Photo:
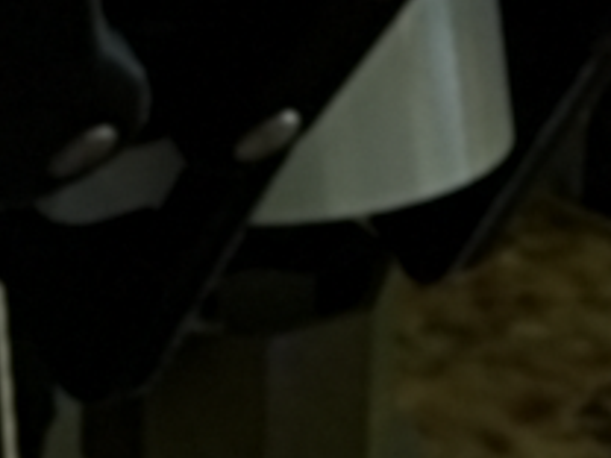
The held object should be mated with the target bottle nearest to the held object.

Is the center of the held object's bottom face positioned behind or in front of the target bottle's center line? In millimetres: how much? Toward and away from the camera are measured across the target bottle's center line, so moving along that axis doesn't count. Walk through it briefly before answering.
Leading end at (312, 154), target bottle at (241, 263)
Gap along the axis ≈ 12.3 mm
Pushed straight on, it lands at (308, 294)
Its miss has a component of 29.9 px toward the viewer
Scale that way ≈ 6.04 px/mm
Offset = 29.9 / 6.04 = 5.0 mm
So: In front, 5.0 mm
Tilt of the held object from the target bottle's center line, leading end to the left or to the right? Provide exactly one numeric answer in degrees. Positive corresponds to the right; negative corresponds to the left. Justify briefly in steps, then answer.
Leading end at (312, 154)
10 mm back along its center line: (299, 30)
If it were straight, that would be at (316, 37)
The difference has a component of 17.5 px to the left
At about 13.14 px/mm, that's 17.5 / 13.14 = 1.3 mm
Its back end leans asin(1.3 / 10) = 7° that way, so its leading end points to the right
So: 7
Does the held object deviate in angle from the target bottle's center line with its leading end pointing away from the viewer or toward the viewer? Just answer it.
Toward
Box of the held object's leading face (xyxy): [115, 89, 512, 222]
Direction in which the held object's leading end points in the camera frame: [0.12, 0.92, 0.37]
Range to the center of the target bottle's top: 43.4 cm
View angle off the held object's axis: 72 degrees
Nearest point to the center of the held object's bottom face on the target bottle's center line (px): (244, 123)
